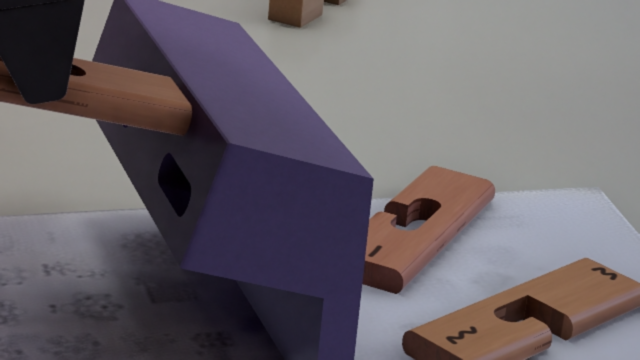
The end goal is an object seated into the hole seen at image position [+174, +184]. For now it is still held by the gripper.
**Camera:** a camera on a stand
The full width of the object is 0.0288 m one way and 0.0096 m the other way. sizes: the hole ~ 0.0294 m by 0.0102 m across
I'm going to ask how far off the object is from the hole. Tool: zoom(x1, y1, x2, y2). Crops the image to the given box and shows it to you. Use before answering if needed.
zoom(0, 0, 310, 310)
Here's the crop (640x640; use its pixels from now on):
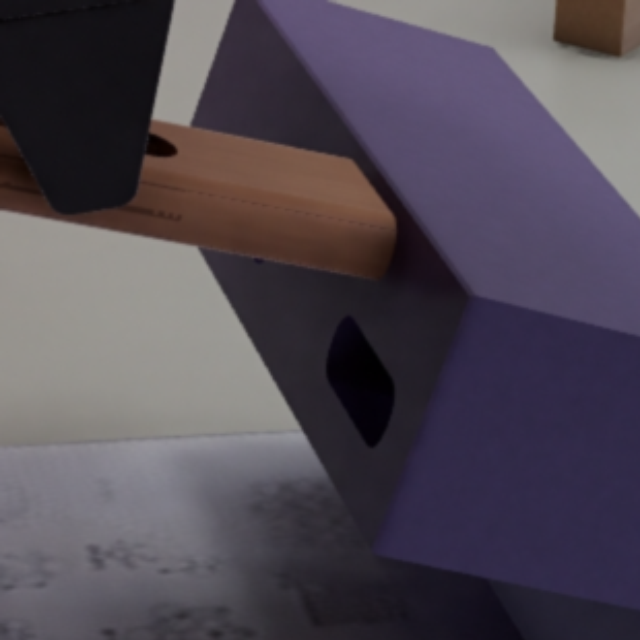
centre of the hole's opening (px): [359, 380]
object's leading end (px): [363, 218]
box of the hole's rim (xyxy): [326, 315, 394, 447]
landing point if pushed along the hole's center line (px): [372, 220]

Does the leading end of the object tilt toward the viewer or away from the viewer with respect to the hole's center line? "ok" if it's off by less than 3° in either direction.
ok

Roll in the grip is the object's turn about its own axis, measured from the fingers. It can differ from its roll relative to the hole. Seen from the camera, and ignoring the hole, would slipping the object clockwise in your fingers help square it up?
Yes

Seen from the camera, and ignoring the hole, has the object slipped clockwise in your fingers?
No

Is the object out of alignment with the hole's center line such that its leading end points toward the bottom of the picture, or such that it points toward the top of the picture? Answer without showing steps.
up

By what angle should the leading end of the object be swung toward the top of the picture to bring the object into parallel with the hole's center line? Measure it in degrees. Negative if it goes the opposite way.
-3.1

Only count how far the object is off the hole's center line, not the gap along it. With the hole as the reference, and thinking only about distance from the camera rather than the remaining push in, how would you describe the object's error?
Further from the camera than the target

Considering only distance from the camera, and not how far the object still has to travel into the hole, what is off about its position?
It is too far from the camera
